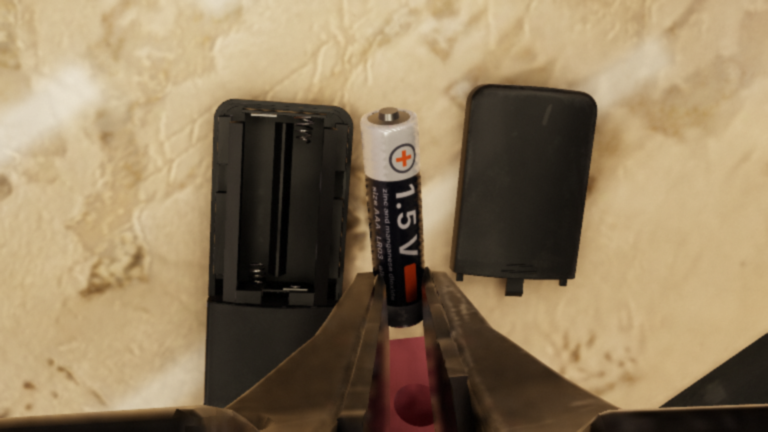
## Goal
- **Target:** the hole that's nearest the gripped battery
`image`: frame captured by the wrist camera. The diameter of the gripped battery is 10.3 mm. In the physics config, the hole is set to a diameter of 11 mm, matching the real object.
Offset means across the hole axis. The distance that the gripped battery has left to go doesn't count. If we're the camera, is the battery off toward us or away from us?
away from us
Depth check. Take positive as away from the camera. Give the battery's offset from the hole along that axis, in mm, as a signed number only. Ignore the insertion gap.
+3.6
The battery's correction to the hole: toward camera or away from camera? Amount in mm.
Toward camera, 3.6 mm.
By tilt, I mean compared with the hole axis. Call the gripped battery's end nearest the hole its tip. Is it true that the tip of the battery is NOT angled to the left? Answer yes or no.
yes
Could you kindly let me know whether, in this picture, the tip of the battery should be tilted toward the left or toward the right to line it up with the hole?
The tip should be tilted toward the left.
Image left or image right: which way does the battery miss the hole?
Image left
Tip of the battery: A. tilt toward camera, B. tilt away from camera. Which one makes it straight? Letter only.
B
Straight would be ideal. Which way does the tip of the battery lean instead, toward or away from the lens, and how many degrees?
Toward the lens, 11°
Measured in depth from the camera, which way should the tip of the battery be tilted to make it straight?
Away from the camera
